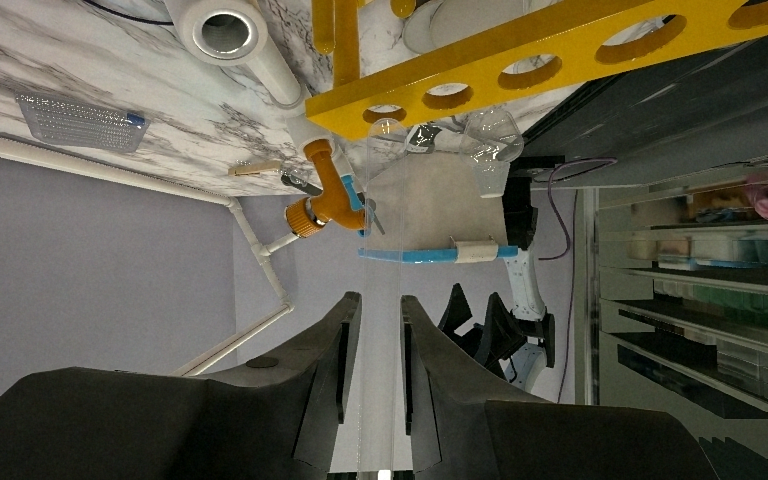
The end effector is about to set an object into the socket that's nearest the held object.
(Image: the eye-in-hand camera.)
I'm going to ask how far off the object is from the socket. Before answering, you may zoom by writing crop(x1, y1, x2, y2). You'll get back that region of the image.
crop(280, 90, 500, 310)
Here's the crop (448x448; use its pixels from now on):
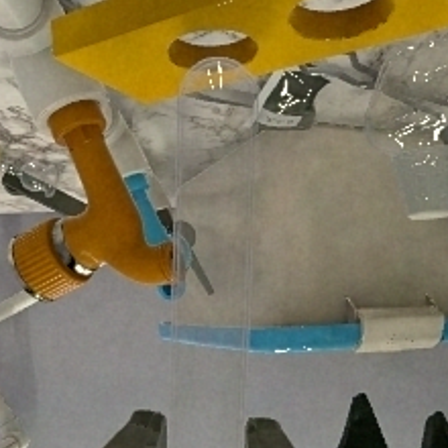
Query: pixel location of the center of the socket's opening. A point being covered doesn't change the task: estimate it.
(213, 52)
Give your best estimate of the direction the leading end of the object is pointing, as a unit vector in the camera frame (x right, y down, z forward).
[0.04, -1.00, -0.07]
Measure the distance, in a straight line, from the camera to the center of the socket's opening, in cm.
15.2 cm
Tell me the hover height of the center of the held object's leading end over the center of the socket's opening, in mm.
2.8
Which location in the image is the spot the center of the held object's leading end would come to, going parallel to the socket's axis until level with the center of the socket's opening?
(219, 47)
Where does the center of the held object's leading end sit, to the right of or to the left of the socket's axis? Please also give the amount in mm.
1.6 mm right
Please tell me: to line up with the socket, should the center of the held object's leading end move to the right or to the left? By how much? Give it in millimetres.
1.6 mm left
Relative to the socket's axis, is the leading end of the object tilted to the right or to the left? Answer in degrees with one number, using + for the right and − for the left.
4.0
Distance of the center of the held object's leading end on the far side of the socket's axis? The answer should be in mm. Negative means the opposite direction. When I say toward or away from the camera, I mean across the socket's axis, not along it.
-2.4
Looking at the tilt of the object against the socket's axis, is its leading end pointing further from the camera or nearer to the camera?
Nearer
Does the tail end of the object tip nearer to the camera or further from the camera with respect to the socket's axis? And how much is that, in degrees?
4.6° further
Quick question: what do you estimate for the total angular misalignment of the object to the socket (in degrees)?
6.1
